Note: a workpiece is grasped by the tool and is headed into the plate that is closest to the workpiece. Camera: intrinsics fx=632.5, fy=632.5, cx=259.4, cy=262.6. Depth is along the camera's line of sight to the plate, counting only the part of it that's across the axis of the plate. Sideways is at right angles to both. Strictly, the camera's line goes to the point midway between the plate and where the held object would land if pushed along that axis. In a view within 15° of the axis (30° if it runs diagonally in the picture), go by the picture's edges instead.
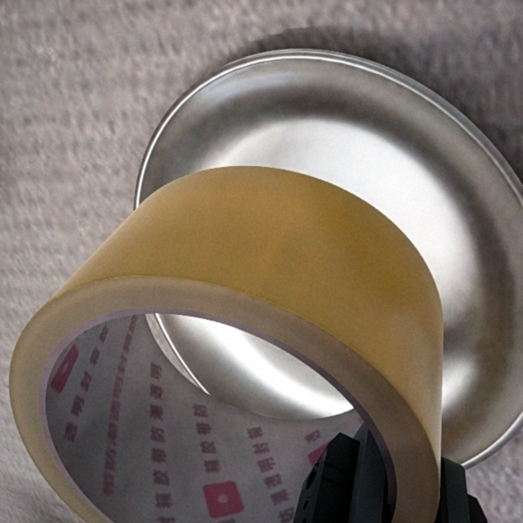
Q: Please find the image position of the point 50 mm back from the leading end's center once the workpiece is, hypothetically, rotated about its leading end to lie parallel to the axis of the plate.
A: x=147, y=421
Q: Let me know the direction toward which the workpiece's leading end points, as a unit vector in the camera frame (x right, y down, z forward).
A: [0.25, -0.50, 0.83]
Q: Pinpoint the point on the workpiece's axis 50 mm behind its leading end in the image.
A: x=210, y=454
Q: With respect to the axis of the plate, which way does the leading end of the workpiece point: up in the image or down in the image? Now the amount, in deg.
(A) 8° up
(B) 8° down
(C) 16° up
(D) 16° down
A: C
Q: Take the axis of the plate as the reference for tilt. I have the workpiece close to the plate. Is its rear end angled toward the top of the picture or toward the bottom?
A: Bottom
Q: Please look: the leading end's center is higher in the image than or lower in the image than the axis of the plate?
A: higher
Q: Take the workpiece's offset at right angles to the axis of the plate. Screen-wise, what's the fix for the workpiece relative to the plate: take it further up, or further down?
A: Take it further down on the screen.
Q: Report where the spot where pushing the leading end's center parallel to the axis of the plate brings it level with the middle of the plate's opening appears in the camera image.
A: x=304, y=287
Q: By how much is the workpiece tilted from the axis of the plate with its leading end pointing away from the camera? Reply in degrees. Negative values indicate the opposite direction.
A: +8
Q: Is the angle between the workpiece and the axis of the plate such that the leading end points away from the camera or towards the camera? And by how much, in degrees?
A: away, 8°
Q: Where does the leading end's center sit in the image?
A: x=268, y=318
